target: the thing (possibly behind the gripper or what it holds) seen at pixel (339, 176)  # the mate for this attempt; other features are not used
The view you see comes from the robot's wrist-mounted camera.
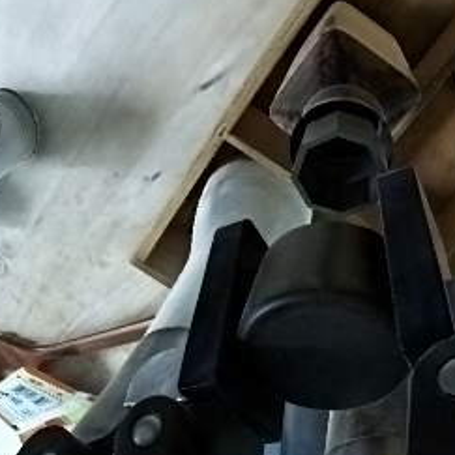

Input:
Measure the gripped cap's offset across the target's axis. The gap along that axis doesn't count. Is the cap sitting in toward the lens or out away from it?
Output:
out
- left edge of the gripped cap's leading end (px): [258, 277]
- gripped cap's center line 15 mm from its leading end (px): [327, 344]
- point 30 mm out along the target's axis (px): [334, 250]
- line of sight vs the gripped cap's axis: 39 degrees
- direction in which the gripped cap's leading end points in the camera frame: [0.11, -0.35, 0.93]
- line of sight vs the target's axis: 26 degrees
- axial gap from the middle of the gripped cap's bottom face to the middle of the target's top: 32.2 mm
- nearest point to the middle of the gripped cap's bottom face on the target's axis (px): [333, 257]
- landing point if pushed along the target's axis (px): [339, 199]
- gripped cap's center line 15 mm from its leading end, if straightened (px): [329, 343]
